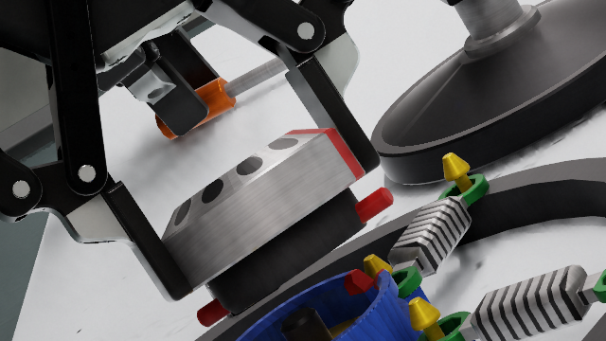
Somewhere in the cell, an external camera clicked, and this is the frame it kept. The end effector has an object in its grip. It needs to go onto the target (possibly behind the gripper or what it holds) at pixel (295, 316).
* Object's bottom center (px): (301, 269)
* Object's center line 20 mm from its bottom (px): (262, 212)
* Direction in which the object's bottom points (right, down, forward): [0.56, 0.83, -0.01]
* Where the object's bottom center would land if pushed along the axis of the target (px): (321, 301)
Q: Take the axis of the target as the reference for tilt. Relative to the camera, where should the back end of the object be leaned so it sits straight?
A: Toward the camera
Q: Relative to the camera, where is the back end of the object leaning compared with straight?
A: Away from the camera
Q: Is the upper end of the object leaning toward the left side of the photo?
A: Yes
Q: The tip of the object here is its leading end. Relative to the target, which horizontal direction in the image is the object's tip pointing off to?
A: Right
